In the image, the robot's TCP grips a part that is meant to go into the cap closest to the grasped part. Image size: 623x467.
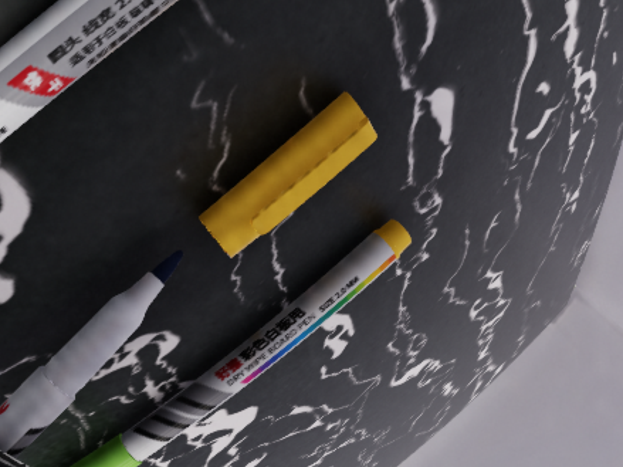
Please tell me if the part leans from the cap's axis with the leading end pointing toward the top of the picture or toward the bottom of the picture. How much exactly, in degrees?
Up, 9 degrees

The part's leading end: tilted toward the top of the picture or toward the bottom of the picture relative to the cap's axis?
Up

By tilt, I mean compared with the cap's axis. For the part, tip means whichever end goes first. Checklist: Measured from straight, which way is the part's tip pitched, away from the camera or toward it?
The tip is pitched 6° away from the camera.

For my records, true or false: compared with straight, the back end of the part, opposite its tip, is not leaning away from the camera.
True

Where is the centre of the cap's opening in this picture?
[214, 237]

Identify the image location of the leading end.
[182, 250]

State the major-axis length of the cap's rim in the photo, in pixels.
45 px

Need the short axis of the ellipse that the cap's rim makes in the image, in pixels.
1 px

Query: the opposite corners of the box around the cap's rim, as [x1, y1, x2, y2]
[200, 220, 228, 255]

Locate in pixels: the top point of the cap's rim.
[200, 219]

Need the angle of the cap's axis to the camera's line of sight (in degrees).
89 degrees

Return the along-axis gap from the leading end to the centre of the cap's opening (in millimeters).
6.8 mm

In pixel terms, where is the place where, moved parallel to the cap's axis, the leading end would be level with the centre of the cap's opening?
[208, 229]
